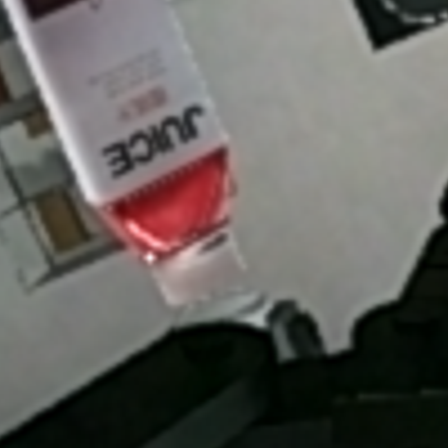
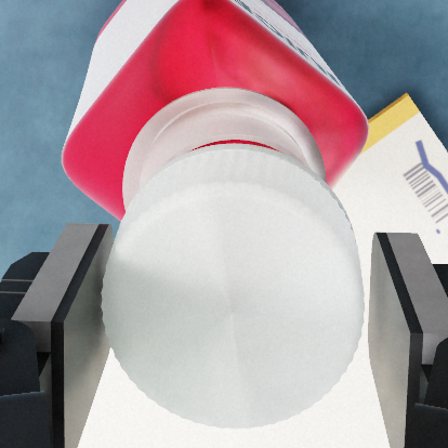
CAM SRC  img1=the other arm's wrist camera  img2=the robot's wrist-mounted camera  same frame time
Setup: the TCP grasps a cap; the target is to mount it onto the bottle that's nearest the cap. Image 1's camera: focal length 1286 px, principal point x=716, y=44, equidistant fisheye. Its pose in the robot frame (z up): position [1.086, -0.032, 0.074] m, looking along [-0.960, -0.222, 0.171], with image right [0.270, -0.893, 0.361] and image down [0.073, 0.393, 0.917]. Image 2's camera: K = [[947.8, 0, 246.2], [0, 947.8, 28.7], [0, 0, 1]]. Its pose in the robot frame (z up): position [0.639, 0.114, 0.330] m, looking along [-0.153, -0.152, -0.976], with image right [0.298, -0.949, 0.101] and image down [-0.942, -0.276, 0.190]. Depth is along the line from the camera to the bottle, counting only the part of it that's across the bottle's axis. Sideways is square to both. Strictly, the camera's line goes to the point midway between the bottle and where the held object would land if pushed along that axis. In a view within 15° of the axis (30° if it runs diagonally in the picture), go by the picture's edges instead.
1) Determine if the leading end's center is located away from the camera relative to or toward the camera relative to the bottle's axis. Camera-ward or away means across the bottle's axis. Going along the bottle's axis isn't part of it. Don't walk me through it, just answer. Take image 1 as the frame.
away
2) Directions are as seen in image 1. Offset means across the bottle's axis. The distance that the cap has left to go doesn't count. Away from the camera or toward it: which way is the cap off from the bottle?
away
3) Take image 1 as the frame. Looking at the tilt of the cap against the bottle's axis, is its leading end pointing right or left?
right
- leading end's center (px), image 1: x=218, y=305
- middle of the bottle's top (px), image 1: x=207, y=285
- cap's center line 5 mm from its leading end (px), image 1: x=222, y=317
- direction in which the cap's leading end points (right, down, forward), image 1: [-0.24, -0.95, -0.17]
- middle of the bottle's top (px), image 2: x=233, y=226
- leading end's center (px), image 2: x=237, y=259
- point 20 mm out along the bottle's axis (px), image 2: x=245, y=276
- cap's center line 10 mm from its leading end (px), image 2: x=235, y=286
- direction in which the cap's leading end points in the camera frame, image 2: [0.02, -0.19, 0.98]
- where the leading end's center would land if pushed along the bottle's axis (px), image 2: x=232, y=236
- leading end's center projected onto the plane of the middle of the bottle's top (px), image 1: x=208, y=284
